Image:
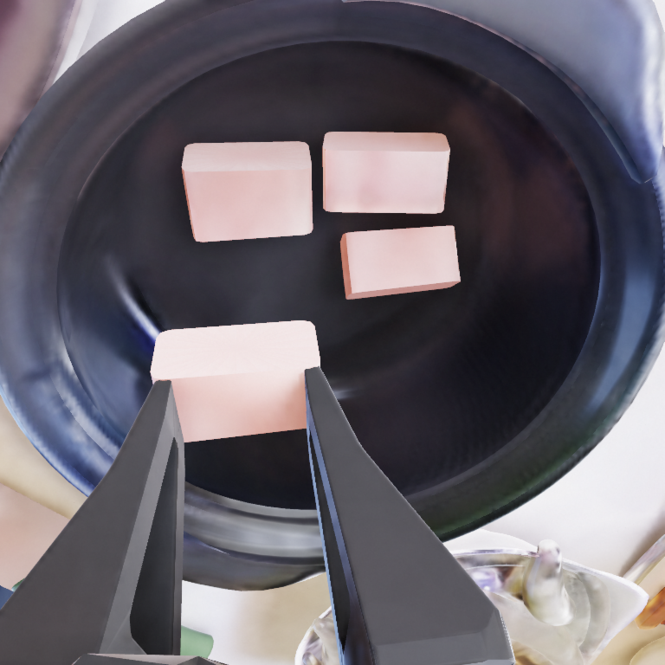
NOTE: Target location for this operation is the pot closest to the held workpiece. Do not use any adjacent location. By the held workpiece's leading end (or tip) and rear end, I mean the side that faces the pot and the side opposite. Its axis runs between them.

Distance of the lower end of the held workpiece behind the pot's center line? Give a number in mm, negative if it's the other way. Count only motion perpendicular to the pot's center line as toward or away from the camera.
-4
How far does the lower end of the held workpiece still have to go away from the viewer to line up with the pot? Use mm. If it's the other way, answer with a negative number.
4
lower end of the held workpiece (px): [240, 356]
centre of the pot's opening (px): [336, 353]
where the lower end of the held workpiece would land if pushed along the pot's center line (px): [240, 350]
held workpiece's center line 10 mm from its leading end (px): [240, 381]
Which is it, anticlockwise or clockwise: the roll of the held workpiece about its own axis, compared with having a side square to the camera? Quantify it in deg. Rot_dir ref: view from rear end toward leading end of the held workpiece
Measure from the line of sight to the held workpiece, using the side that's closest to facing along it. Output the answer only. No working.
6° anticlockwise
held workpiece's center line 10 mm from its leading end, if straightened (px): [240, 381]
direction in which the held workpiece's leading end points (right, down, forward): [-0.12, -0.59, 0.80]
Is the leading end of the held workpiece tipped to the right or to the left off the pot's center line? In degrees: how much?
1° left
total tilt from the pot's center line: 1°
